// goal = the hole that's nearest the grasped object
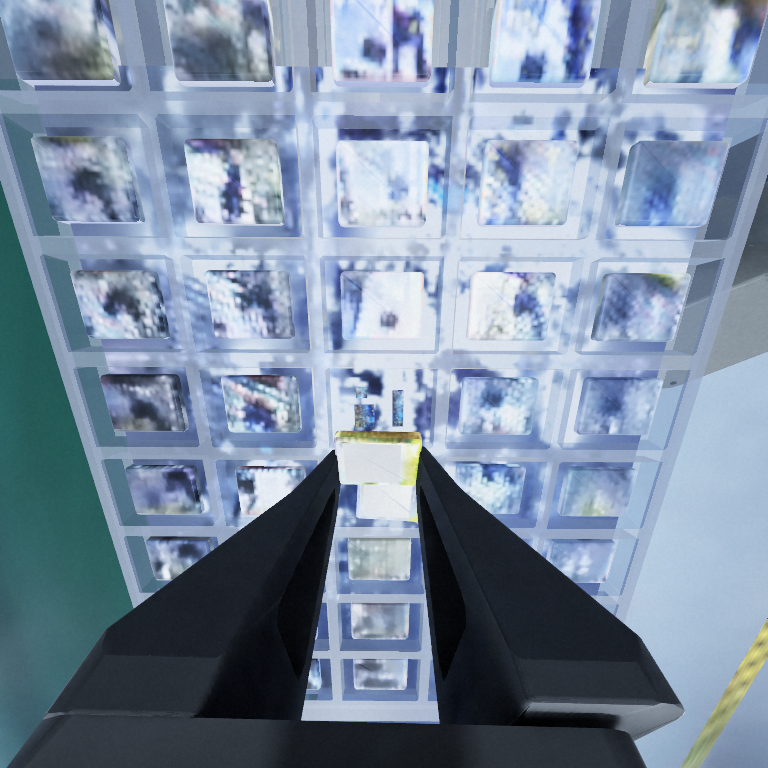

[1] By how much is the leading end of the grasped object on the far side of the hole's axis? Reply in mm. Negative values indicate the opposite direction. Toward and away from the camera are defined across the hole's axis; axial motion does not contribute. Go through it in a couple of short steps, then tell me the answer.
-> Leading end at [378, 454], hole at [381, 410]
Gap along the axis ≈ 11.3 mm
Pushed straight in, it lands at [378, 441]
Its miss has a component of 31.1 px farther from the camera
Scale that way ≈ 2.12 px/mm
Offset = 31.1 / 2.12 = 14.7 mm
=> +14.7
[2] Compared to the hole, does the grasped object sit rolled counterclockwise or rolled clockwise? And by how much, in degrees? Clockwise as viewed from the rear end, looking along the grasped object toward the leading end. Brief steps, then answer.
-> Across its leading end, its midline runs from [338, 453] to [418, 454]
Matched to the hole, that would run from [338, 453] to [418, 454]
So it's rolled about 0°
=> 0°
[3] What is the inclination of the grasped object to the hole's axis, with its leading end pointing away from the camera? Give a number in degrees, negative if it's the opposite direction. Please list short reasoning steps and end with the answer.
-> If it were straight, the grasped object would be seen about 30° from end-on
It's seen about 47° from end-on
Its rear end leans 47 - 30 = 17° farther from the camera, so its leading end points closer to the camera
=> -17
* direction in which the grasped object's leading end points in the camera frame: [0.02, -0.54, 0.84]
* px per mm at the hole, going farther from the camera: 2.2
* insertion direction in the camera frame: [0.00, -0.26, 0.97]
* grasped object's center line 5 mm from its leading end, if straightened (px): [377, 460]
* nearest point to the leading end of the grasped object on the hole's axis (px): [380, 420]
